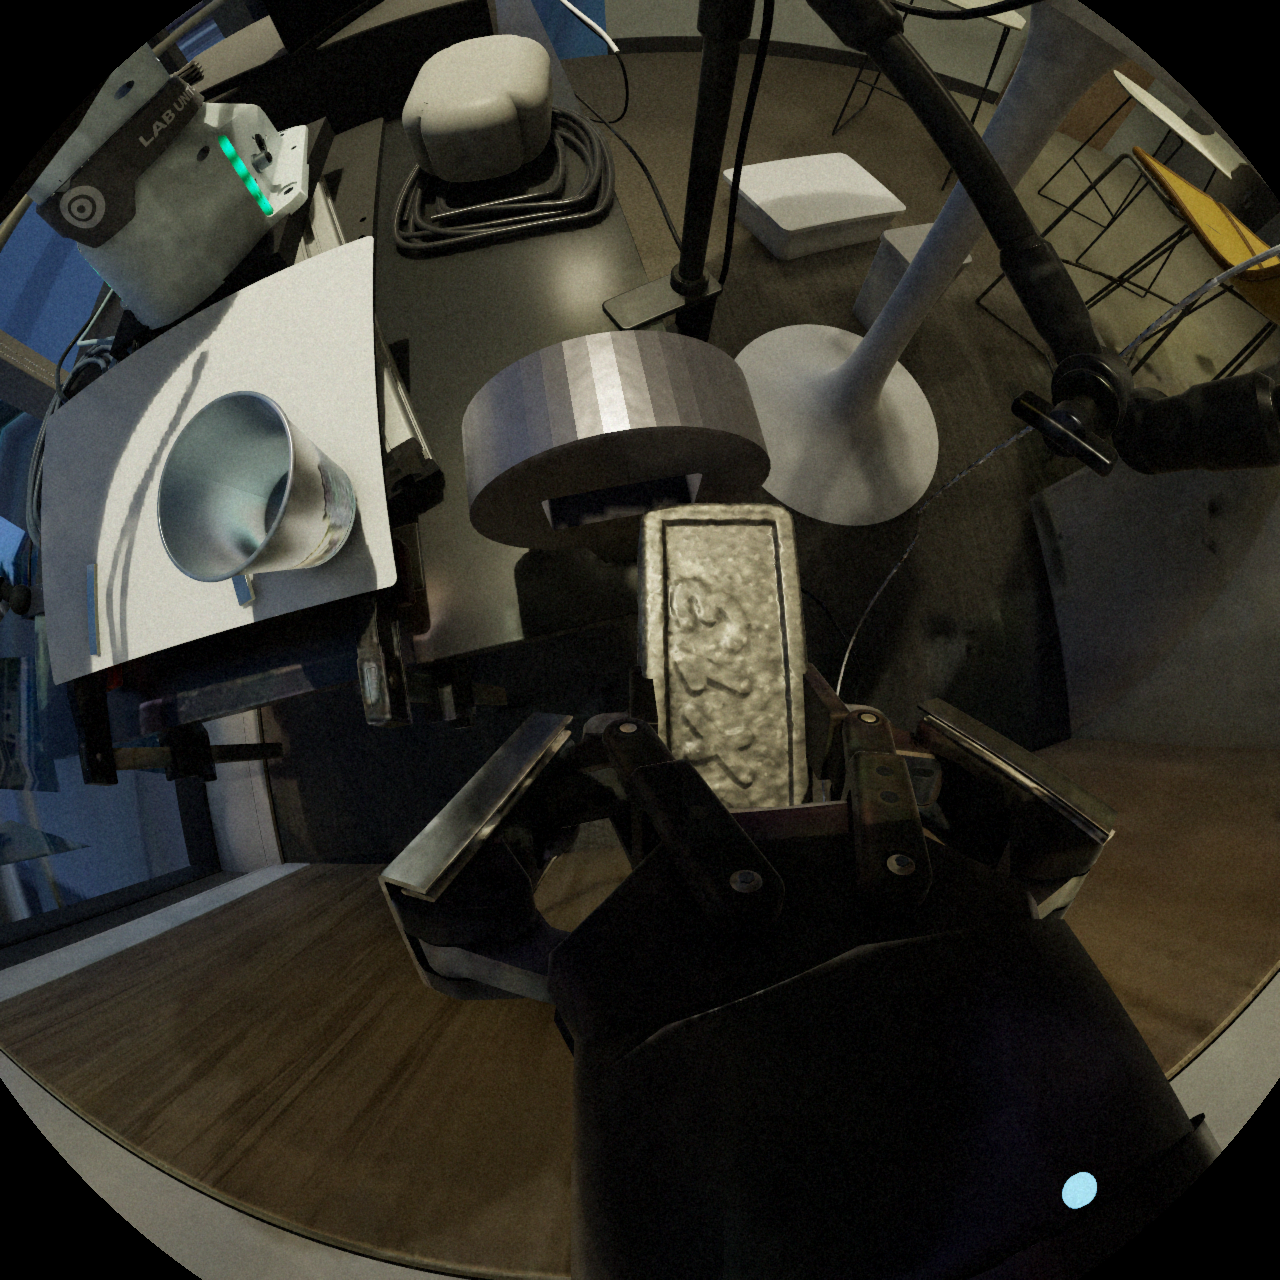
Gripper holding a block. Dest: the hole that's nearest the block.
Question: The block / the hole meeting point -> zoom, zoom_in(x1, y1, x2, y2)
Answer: zoom_in(460, 250, 1060, 850)
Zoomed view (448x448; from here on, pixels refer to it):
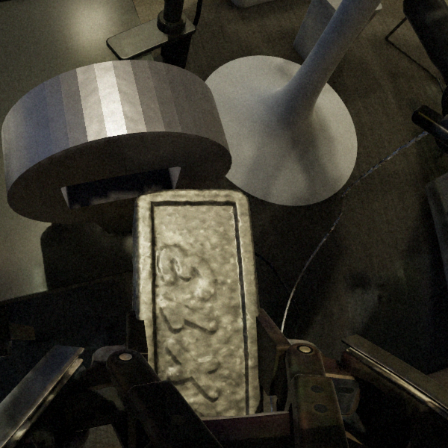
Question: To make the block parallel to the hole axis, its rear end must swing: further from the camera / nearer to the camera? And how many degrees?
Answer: 6 deg further
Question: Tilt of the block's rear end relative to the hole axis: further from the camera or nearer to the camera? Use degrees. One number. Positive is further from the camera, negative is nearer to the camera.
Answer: -6
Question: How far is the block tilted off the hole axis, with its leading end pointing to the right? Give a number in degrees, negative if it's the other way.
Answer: 9
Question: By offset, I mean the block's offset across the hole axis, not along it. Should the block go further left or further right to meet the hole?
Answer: left
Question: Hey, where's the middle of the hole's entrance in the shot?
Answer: (121, 188)
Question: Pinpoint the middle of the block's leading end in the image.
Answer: (188, 199)
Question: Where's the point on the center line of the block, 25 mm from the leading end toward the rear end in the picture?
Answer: (191, 250)
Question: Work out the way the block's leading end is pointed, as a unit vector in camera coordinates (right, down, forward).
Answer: [-0.02, -0.98, 0.18]
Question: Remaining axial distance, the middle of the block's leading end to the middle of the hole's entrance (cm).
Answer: 1.19 cm
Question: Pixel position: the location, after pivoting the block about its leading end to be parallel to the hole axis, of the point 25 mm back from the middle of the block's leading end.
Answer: (199, 251)
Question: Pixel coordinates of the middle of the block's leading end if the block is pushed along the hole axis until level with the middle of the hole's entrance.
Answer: (182, 175)
